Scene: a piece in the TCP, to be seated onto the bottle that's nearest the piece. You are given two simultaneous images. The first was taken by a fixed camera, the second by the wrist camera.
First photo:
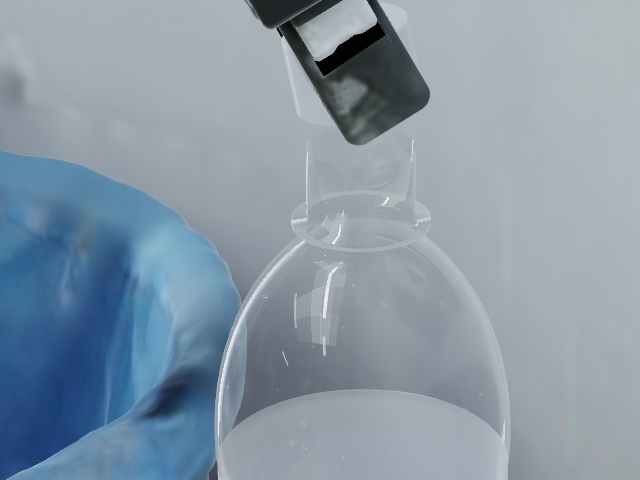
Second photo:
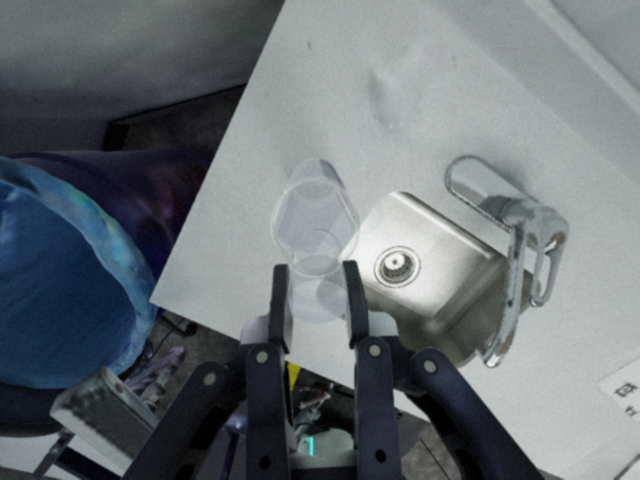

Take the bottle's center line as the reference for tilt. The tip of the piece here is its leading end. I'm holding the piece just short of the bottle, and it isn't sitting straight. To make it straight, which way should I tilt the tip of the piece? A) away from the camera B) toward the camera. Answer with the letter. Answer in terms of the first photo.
B

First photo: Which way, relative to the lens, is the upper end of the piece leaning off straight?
Toward the lens

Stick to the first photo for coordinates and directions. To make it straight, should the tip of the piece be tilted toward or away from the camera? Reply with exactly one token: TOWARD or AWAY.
TOWARD

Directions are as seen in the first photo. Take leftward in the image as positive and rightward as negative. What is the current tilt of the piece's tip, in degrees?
-10.5°

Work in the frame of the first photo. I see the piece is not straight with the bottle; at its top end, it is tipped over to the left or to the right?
It is tipped to the left.

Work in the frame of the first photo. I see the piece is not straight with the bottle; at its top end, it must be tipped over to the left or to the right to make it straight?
It must be tipped to the right.
